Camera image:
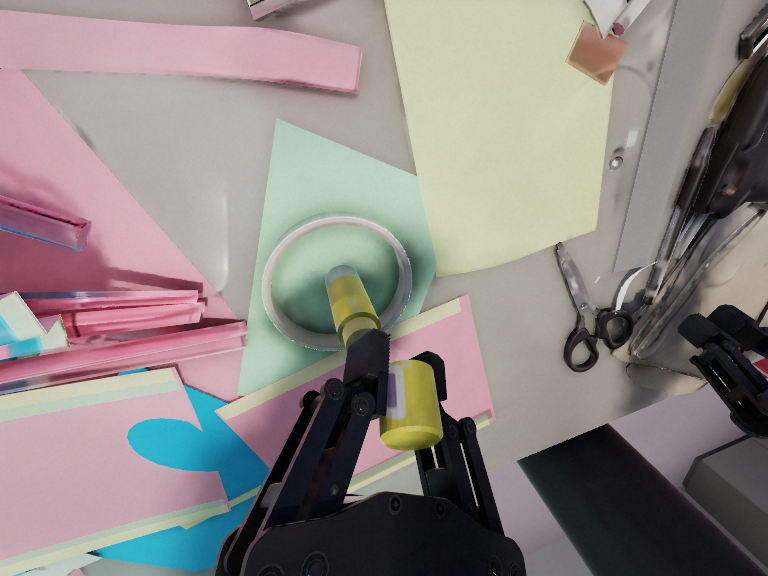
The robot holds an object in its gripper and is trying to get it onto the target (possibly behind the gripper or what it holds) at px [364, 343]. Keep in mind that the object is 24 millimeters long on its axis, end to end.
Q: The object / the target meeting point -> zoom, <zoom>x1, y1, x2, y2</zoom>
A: <zoom>300, 270, 520, 490</zoom>
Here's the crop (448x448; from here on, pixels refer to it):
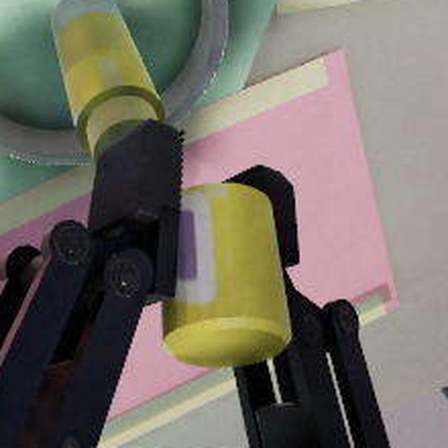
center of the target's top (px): [130, 150]
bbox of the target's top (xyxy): [93, 118, 166, 180]
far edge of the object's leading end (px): [227, 236]
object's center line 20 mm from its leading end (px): [225, 323]
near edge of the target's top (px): [118, 122]
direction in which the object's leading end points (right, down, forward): [-0.04, -0.73, 0.68]
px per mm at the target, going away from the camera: 3.7
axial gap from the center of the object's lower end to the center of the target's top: 25.5 mm
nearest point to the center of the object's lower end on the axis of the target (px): [159, 234]
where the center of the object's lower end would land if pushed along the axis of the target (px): [177, 132]
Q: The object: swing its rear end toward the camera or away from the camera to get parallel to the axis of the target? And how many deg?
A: toward, 15°
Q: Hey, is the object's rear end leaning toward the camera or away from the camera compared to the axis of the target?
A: away
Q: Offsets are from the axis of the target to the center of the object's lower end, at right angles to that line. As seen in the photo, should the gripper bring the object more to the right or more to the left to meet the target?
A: It should bring it more to the left.
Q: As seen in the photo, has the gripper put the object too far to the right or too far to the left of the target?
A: It has put it too far to the right.
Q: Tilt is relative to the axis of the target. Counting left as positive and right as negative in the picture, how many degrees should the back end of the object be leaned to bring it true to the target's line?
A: -17°
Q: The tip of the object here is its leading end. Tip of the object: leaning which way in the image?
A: Right
